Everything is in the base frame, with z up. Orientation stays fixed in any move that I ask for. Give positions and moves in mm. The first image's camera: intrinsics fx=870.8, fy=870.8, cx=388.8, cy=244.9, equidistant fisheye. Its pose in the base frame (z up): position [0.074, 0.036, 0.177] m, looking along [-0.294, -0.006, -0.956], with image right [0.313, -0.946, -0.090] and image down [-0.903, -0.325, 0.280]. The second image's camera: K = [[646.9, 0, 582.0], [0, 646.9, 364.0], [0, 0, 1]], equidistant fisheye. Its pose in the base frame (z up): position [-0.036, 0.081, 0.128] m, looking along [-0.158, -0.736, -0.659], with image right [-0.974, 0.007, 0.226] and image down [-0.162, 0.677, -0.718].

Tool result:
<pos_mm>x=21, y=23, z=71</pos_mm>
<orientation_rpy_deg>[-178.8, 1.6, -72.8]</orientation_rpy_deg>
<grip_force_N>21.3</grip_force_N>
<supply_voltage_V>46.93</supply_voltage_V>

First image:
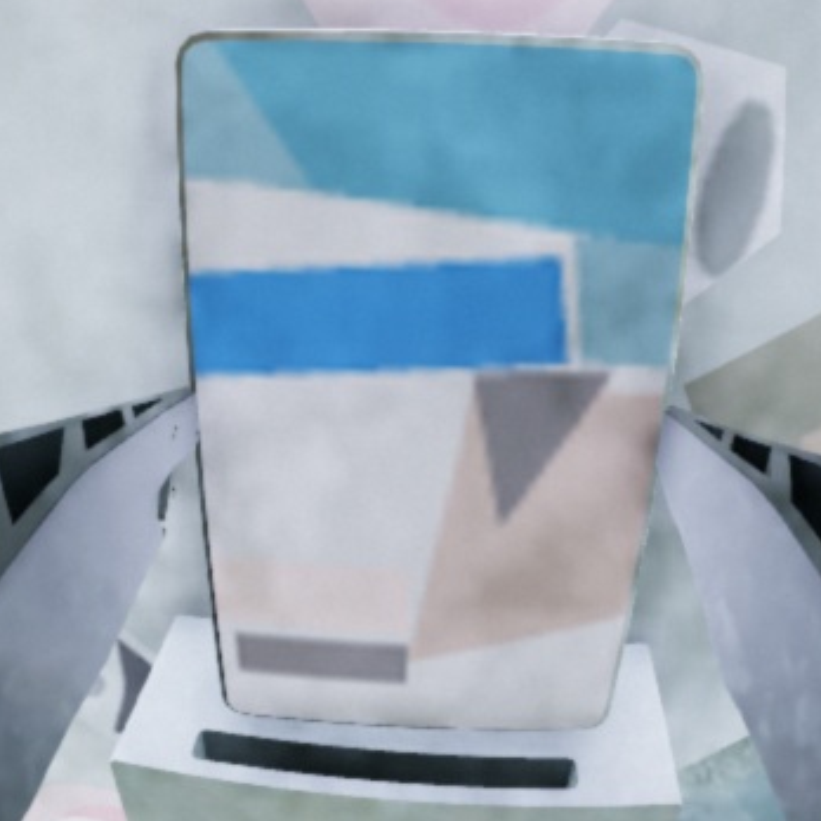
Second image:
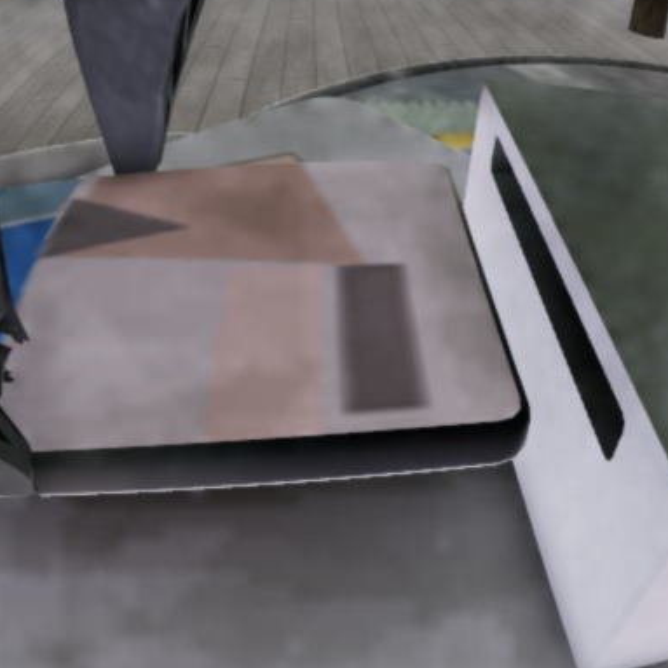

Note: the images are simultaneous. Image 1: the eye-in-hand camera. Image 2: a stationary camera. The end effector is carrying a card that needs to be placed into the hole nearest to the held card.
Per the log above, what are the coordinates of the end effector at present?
x=21, y=23, z=71
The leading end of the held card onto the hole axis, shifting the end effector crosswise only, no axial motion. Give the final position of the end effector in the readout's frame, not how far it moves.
x=20, y=27, z=77
